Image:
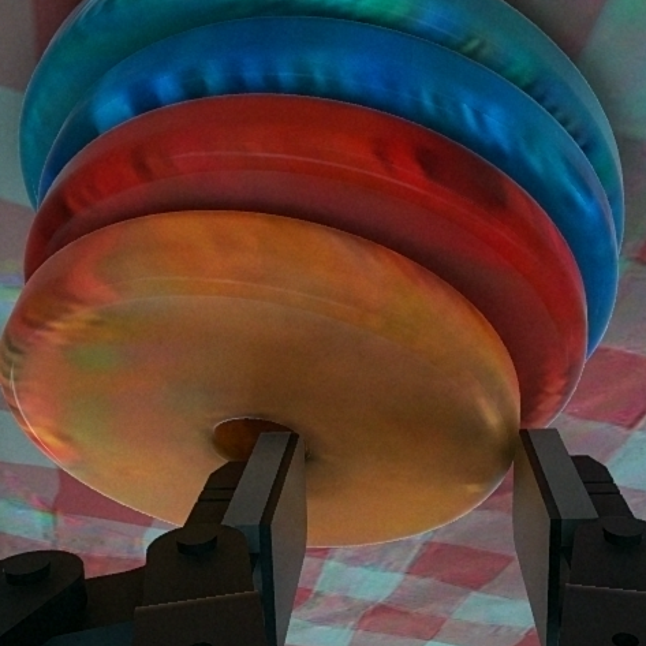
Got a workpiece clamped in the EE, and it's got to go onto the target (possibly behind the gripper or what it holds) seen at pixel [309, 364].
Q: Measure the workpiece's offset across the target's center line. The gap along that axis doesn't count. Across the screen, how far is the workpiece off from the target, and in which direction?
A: 6 mm to the left
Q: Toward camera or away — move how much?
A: 4 mm toward the camera.
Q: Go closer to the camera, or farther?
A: Closer.
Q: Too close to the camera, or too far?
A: Too far.
